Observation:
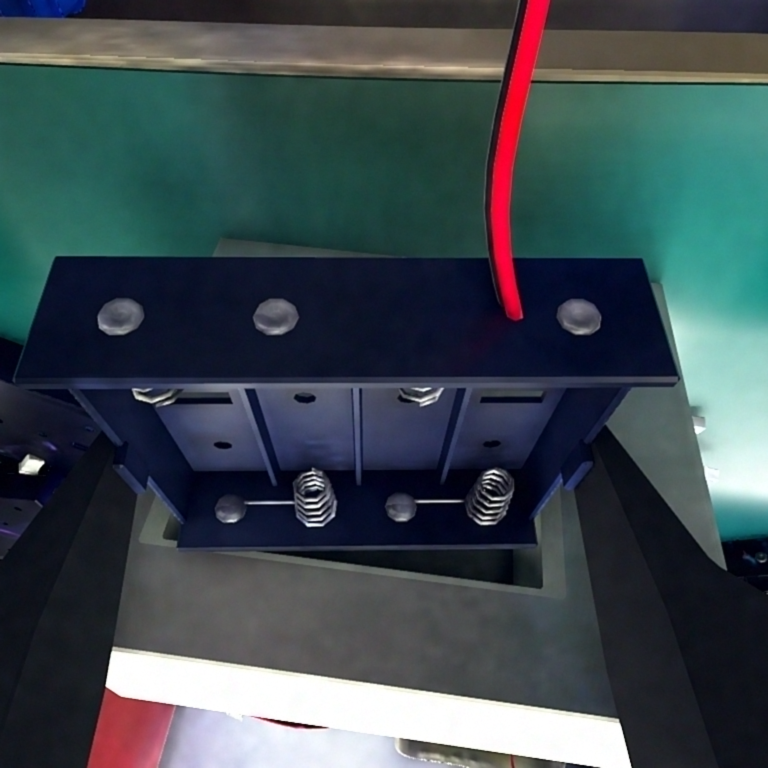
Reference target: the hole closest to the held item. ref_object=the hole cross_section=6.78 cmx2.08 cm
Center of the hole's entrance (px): (357, 509)
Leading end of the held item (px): (358, 508)
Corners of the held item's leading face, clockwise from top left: (191, 470), (523, 467), (535, 549), (178, 553)
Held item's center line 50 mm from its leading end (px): (354, 360)
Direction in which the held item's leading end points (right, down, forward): [-0.02, 0.51, 0.86]
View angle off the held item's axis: 19 deg
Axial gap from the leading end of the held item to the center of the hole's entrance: 2.2 mm

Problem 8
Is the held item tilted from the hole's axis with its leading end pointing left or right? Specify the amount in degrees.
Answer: 0 deg

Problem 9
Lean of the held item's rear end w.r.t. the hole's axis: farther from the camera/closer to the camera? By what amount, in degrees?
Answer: Closer, 7 deg

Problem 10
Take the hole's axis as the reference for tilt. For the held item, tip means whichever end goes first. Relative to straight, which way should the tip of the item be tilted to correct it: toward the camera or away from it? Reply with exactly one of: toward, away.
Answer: toward

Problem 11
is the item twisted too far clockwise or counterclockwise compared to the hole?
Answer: counterclockwise

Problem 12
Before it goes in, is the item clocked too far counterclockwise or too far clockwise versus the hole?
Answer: counterclockwise

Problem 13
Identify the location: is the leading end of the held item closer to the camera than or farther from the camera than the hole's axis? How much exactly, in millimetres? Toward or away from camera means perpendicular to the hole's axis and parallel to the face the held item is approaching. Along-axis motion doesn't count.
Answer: Closer, 0.9 mm

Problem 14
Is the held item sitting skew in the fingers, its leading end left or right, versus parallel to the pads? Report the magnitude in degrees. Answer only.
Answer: 0 deg
